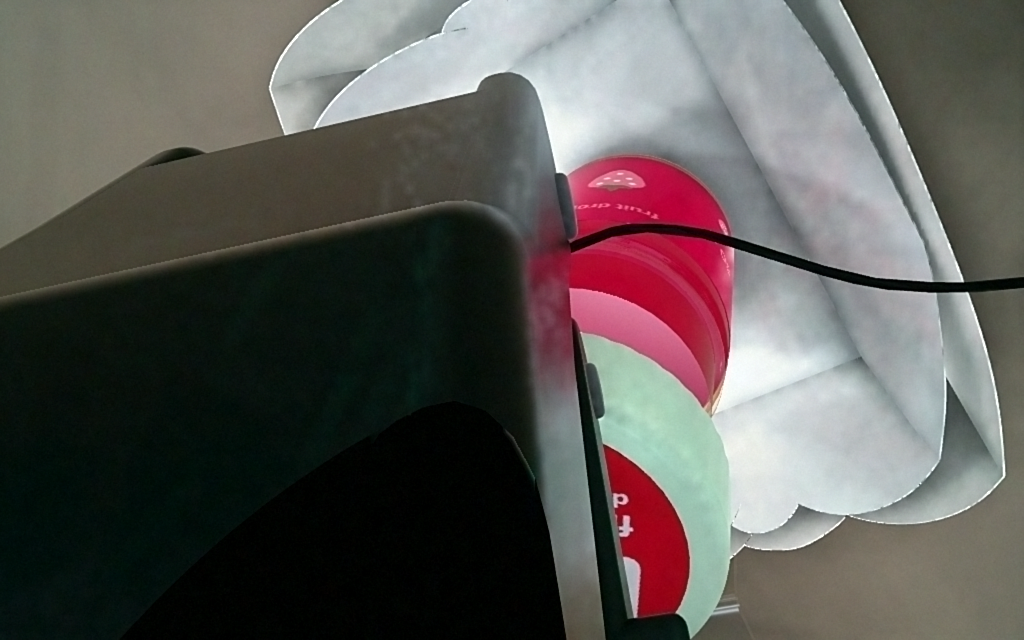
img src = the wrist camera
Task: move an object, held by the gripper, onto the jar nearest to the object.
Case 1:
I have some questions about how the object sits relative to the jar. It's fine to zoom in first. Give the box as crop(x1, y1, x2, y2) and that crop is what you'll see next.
crop(250, 100, 790, 640)
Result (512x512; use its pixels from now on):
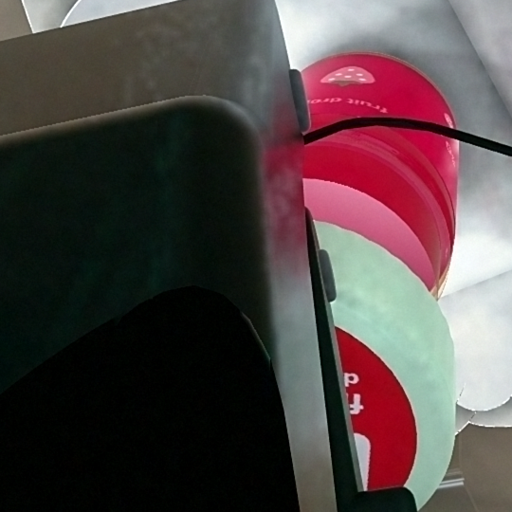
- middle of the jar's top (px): [309, 292]
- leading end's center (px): [291, 357]
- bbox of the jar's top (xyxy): [191, 178, 436, 394]
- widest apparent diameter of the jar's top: 252 px
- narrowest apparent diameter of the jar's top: 211 px
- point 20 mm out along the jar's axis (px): [288, 353]
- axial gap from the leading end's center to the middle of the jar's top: 17 mm
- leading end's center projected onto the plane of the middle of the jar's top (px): [309, 304]

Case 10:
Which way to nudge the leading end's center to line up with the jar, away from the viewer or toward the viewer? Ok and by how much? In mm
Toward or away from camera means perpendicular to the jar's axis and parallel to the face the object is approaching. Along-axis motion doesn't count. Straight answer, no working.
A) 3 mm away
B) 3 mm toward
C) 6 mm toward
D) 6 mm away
B

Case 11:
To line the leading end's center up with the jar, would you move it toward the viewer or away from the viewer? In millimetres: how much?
toward, 3 mm

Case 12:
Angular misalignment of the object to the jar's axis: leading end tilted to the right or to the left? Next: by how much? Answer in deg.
left, 1.8°

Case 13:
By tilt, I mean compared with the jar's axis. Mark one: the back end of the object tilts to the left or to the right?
right
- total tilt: 1.9°
